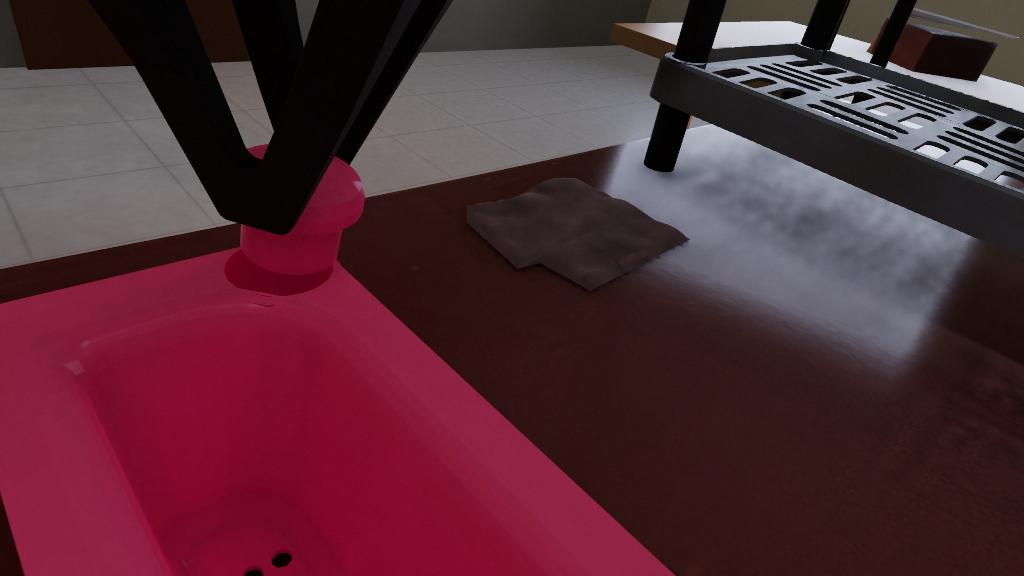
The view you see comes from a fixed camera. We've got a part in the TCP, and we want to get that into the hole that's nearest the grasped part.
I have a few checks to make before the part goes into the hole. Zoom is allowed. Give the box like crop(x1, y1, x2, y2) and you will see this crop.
crop(110, 160, 370, 420)
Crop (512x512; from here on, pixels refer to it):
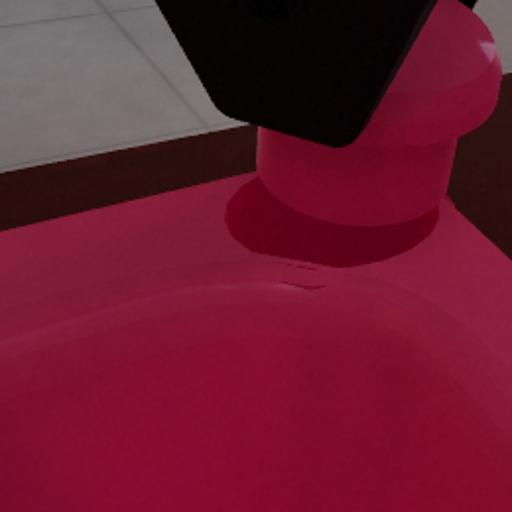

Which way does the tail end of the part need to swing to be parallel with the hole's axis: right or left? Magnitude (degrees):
7 degrees left

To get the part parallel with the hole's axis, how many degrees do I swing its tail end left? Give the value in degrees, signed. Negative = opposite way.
7

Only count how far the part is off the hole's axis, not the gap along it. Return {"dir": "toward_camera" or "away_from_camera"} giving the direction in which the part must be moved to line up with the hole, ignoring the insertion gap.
{"dir": "toward_camera"}

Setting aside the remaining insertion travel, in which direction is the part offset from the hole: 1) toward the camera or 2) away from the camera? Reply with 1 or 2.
2

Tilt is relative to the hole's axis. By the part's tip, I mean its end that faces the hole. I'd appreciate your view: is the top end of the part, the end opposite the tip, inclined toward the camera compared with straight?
Yes

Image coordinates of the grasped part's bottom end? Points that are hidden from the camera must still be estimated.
(355, 170)

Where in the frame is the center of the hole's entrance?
(335, 210)

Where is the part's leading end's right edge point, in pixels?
(448, 177)

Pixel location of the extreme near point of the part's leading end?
(357, 226)

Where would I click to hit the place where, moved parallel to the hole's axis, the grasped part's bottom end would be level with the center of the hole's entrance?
(356, 190)
